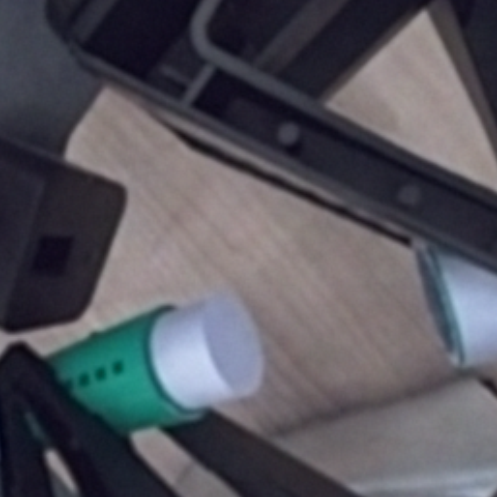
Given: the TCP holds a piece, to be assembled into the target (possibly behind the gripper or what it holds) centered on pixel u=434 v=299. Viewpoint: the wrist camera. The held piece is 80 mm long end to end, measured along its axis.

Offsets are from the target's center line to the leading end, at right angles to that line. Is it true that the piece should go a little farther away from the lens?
Yes

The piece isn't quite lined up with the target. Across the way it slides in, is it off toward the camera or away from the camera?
toward

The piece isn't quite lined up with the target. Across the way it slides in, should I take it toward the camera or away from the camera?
away

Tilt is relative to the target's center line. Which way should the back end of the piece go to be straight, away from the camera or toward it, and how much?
Toward the camera, 15 degrees.

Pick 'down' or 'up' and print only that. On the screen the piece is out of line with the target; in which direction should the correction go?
down

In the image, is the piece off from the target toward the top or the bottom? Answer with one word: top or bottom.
top

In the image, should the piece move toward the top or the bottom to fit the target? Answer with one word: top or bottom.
bottom
